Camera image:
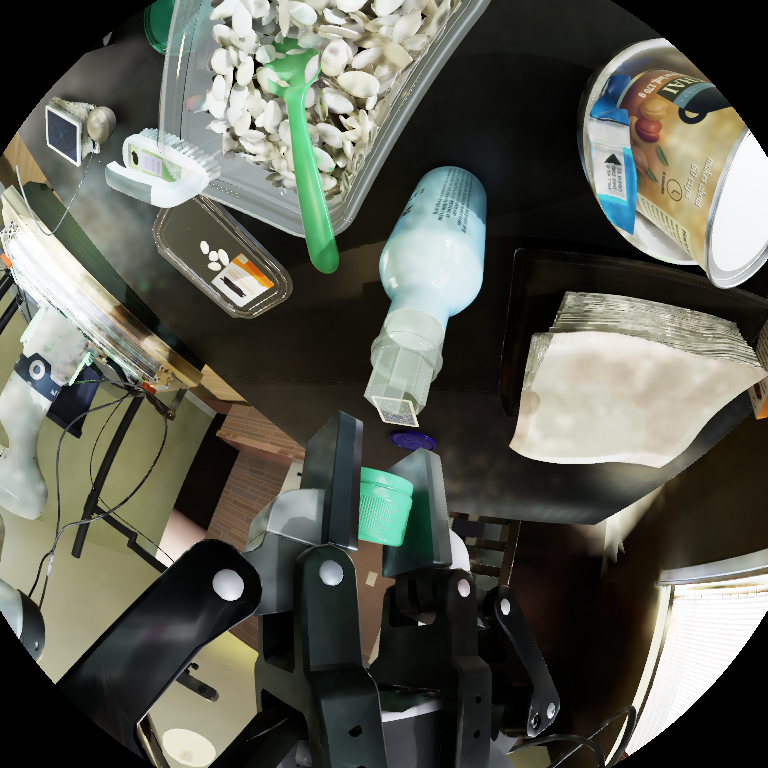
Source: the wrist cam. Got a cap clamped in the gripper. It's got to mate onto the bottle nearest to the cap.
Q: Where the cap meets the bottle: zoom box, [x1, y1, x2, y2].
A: [250, 330, 470, 550]
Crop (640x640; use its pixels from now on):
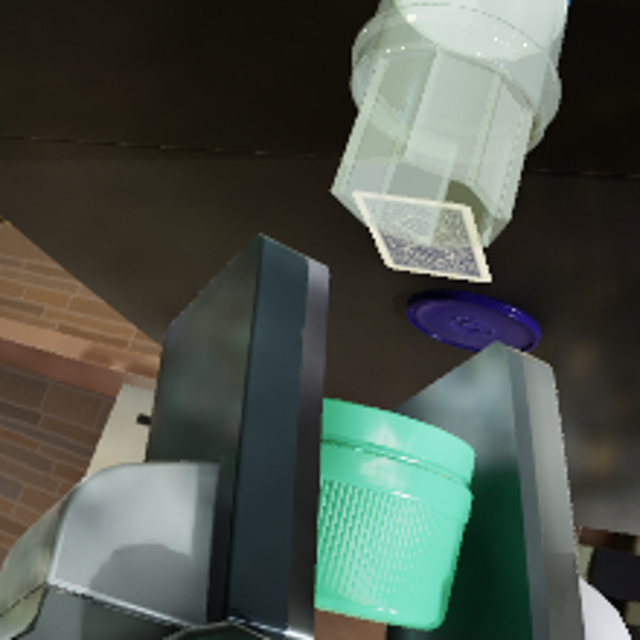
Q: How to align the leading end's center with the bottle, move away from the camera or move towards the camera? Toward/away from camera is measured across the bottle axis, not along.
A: Towards
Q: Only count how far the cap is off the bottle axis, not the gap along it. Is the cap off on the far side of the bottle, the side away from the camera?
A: Yes
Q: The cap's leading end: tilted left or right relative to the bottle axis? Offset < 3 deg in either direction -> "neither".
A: Left
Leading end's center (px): [354, 432]
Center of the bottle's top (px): [418, 206]
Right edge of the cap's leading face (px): [473, 458]
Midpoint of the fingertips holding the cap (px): [360, 345]
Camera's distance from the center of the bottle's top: 10.0 cm
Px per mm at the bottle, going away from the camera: 4.1
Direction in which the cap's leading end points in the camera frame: [0.20, -0.84, 0.50]
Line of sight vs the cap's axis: 78 deg
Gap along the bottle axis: 26.2 mm
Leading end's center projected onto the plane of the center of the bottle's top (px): [419, 213]
